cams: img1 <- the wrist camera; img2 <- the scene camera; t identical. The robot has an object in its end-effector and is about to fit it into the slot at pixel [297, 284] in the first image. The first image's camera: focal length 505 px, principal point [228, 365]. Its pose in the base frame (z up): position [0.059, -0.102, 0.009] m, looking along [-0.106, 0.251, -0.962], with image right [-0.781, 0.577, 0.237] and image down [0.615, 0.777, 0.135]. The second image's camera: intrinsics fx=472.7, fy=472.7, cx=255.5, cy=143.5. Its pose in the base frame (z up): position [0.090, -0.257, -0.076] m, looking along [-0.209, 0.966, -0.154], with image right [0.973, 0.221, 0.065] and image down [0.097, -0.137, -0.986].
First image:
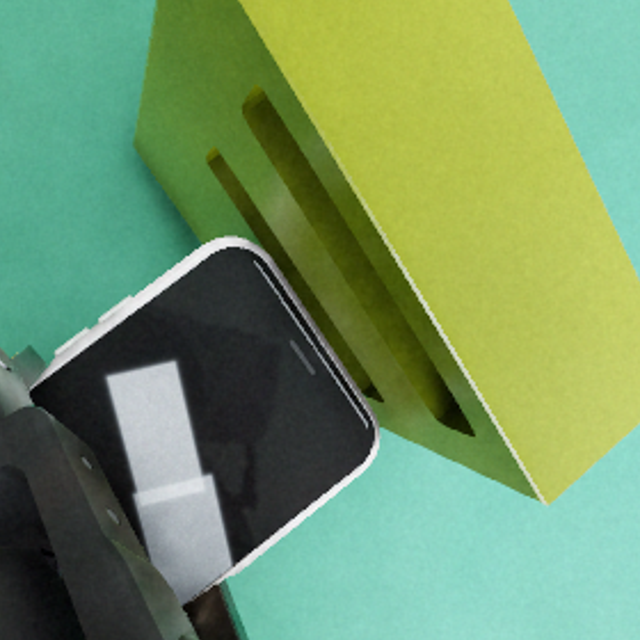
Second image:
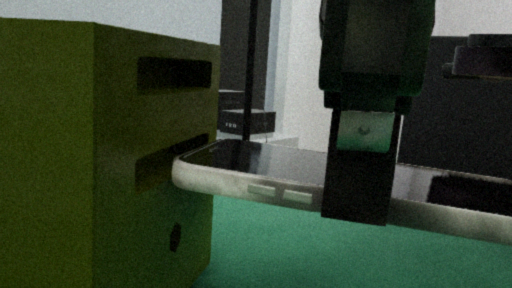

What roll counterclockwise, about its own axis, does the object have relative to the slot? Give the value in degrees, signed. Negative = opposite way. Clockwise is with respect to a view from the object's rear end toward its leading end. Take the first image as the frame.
0
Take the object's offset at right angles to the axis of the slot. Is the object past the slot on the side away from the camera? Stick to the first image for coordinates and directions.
Yes
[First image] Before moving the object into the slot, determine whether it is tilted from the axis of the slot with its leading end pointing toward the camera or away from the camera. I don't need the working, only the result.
toward
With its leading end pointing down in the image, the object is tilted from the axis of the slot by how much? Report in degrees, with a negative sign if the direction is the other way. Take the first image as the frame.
1
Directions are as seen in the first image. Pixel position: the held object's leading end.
[320, 336]
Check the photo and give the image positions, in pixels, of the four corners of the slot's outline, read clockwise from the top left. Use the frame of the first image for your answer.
[214, 143], [387, 404], [362, 395], [203, 159]
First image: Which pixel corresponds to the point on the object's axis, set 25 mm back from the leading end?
[246, 393]
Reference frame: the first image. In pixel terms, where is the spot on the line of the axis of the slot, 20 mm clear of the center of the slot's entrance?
[236, 332]
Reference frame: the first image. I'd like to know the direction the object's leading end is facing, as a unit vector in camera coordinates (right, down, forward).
[0.79, -0.60, 0.06]
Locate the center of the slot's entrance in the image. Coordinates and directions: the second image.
[178, 159]
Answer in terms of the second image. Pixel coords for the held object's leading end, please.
[195, 157]
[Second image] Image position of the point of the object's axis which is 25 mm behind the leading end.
[249, 166]
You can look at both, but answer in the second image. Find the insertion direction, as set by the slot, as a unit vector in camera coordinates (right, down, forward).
[-0.97, -0.10, 0.21]
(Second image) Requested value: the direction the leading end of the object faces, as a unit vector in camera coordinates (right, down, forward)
[-0.97, -0.15, 0.20]
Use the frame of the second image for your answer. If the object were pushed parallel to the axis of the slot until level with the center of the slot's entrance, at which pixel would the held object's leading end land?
[191, 157]
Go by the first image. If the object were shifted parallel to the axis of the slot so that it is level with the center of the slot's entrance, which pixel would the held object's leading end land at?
[326, 331]
